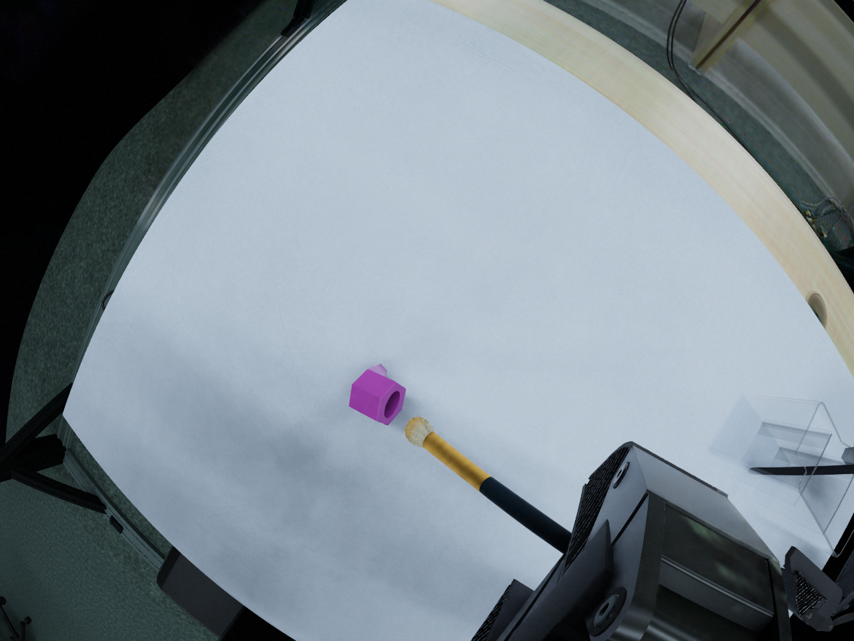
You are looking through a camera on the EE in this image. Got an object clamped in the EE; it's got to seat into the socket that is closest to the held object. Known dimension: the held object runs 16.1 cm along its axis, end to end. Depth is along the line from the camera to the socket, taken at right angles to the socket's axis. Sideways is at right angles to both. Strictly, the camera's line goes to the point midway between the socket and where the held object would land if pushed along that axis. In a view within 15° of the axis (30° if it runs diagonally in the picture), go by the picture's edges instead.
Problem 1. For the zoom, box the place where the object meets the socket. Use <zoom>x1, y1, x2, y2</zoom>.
<zoom>320, 310, 500, 490</zoom>
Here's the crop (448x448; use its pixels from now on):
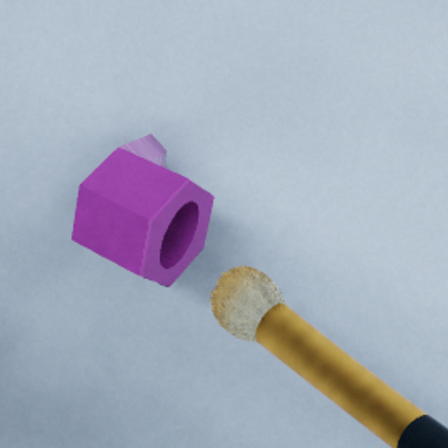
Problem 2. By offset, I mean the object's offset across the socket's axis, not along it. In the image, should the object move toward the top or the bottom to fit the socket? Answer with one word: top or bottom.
top
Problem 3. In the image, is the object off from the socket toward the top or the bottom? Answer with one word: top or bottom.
bottom
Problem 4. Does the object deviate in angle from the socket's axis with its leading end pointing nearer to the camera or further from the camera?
Further
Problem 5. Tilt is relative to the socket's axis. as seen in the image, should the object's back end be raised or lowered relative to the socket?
it should be raised.
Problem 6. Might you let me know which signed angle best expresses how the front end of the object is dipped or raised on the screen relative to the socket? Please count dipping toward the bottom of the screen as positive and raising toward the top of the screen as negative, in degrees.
-10°
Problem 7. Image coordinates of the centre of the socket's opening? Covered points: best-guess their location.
(179, 235)
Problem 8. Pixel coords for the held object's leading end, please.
(223, 282)
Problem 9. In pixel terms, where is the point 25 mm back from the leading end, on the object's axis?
(306, 349)
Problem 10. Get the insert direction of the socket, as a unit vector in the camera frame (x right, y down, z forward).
[-0.84, -0.28, 0.47]
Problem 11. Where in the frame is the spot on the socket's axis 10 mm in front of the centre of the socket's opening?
(221, 255)
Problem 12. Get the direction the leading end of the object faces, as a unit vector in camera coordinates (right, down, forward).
[-0.59, -0.26, 0.76]
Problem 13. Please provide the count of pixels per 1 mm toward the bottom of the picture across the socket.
5.1
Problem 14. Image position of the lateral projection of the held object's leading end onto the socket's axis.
(235, 261)
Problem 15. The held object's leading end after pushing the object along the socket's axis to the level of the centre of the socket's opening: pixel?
(167, 255)
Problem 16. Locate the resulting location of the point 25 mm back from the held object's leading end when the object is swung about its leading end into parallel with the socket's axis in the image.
(340, 337)
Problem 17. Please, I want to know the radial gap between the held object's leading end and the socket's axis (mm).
4.6
